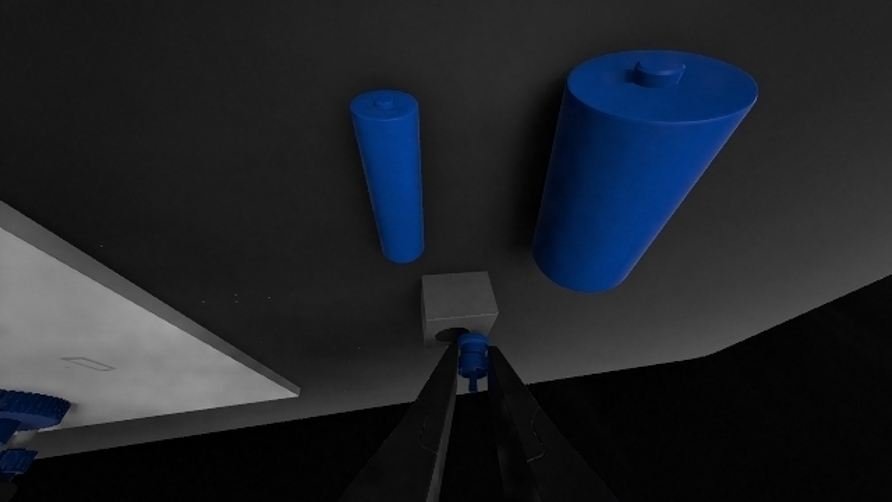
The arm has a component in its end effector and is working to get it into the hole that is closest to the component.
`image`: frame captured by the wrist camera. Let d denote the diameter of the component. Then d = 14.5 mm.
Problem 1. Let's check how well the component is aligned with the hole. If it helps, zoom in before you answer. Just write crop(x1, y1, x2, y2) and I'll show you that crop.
crop(390, 280, 530, 420)
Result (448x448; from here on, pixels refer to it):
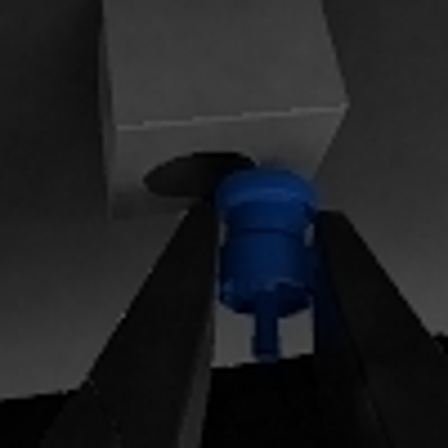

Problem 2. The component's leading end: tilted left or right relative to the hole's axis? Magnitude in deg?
right, 11°

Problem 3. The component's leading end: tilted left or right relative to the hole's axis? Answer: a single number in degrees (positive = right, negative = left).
11

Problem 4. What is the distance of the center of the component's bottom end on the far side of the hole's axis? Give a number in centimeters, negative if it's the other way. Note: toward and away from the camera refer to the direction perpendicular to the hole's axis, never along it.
0.0

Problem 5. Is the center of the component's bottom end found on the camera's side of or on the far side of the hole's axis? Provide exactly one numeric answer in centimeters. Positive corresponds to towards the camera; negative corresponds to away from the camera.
0.0

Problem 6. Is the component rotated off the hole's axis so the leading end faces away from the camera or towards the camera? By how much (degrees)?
away, 8°

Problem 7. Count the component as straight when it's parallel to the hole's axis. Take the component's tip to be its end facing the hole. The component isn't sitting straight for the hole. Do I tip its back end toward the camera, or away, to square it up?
Away

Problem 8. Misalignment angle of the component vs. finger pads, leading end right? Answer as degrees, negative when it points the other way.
0
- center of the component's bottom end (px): (266,192)
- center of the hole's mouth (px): (199,175)
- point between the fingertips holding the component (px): (272,222)
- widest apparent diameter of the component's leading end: 101 px
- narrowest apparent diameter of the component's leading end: 48 px
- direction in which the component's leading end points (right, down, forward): [0.07, -0.70, 0.71]
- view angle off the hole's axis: 69°
